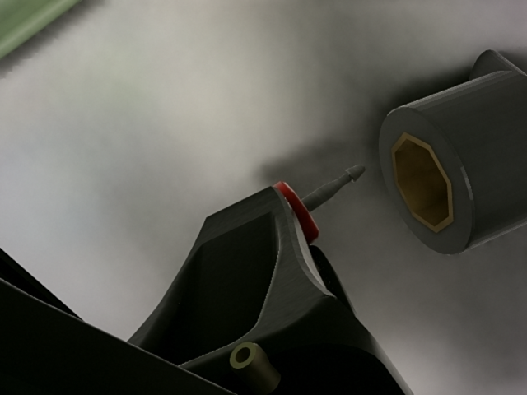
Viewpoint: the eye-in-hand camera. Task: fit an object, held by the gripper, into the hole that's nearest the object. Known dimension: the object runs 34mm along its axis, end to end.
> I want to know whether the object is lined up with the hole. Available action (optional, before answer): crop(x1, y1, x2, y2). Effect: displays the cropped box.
crop(287, 40, 527, 280)
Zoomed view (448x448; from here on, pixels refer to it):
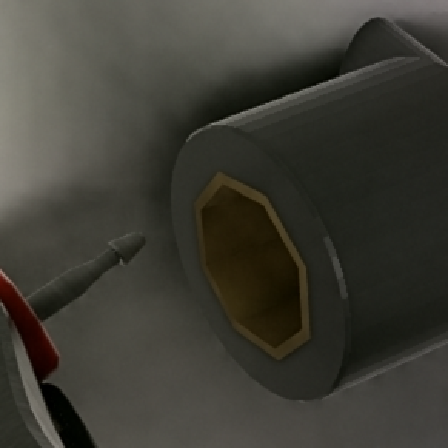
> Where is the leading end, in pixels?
(142, 236)
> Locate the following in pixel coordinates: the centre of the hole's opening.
(249, 267)
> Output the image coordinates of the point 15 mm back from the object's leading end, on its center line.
(54, 296)
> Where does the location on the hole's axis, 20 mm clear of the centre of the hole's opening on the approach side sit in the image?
(112, 322)
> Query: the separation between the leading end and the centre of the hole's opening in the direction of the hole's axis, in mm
6
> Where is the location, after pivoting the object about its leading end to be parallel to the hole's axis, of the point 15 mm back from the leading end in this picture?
(47, 273)
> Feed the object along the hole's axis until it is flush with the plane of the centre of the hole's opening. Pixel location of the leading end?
(179, 222)
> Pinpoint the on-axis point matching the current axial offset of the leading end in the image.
(209, 283)
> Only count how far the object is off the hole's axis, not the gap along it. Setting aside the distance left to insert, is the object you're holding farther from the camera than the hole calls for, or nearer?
Farther
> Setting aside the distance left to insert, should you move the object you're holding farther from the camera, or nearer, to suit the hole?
Nearer
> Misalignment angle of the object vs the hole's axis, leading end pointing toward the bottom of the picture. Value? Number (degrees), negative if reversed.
-12.4
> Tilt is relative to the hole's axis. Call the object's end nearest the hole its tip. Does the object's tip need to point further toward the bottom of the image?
Yes
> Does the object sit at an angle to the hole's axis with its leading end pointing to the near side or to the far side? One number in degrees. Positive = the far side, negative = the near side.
-10.0
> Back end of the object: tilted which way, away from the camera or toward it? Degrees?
Away from the camera, 10.0°
